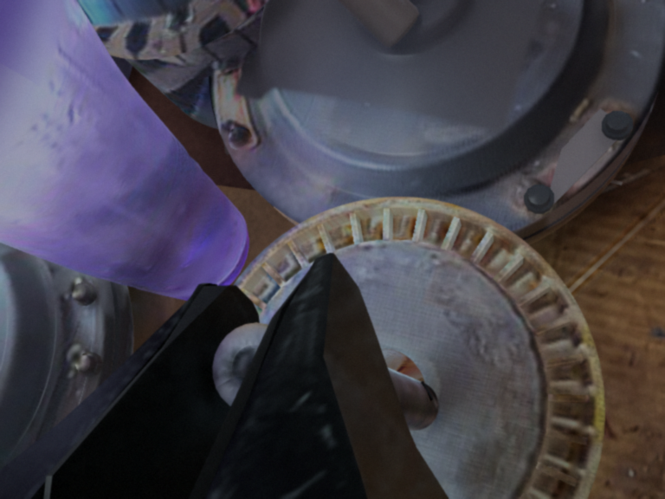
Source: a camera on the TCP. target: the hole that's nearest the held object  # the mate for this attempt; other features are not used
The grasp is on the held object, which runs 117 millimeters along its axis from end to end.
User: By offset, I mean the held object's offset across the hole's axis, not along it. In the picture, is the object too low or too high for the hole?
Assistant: It's too low in the picture.
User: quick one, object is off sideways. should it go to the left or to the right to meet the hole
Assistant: to the left
